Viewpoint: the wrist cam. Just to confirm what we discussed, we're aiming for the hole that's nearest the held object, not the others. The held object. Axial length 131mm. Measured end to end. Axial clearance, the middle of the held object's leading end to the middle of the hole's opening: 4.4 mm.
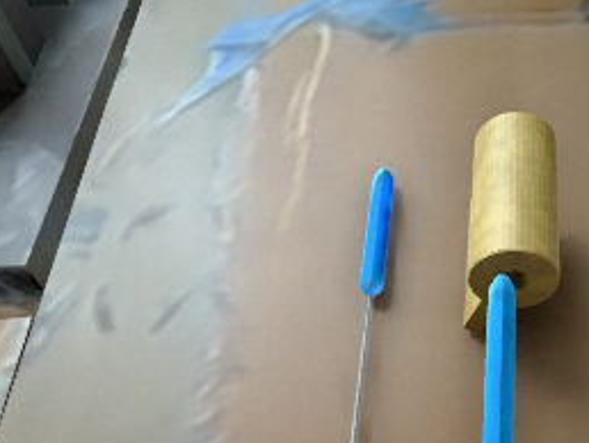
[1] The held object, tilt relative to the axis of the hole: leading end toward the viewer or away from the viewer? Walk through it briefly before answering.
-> If it were straight, the held object would be seen about 51° from end-on
It's seen about 54° from end-on
Its rear end leans 54 - 51 = 3° away from the viewer, so its leading end points toward the viewer
Answer: toward
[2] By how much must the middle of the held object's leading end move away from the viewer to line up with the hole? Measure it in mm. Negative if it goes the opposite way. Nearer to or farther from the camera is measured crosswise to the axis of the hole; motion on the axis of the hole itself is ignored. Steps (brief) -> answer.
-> Leading end at (502, 278), hole at (513, 280)
Gap along the axis ≈ 4.4 mm
Pushed straight in, it lands at (502, 262)
Its miss has a component of 18.2 px toward the viewer
Scale that way ≈ 2.86 px/mm
Offset = 18.2 / 2.86 = 6.4 mm
Answer: 6.4
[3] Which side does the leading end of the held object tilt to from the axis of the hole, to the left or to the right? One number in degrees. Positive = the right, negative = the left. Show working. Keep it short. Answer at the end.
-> Leading end at (502, 278)
30 mm back along its center line: (499, 402)
If it were straight, that would be at (500, 398)
The difference has a component of 0.9 px to the left
At about 5.08 px/mm, that's 0.9 / 5.08 = 0.2 mm
Its rear end leans asin(0.2 / 30) = 0° that way
Answer: 0
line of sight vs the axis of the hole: 51°
